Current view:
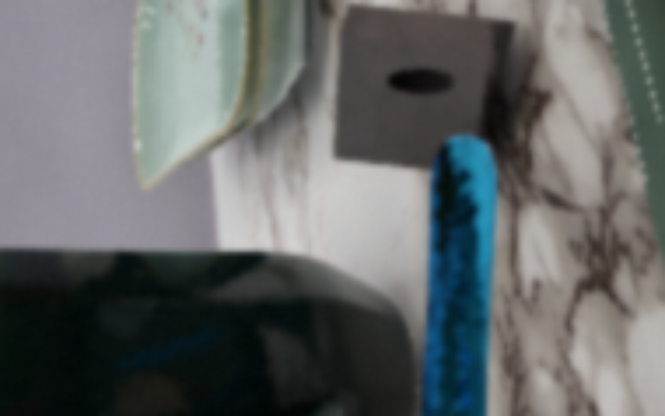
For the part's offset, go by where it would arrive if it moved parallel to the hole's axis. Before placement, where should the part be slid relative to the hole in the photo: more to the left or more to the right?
It should be slid more to the left.
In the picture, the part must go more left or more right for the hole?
More left
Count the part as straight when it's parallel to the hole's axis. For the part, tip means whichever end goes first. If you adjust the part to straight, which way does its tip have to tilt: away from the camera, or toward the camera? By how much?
Away from the camera, 9 degrees
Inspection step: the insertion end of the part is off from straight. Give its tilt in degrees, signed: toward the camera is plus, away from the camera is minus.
9°
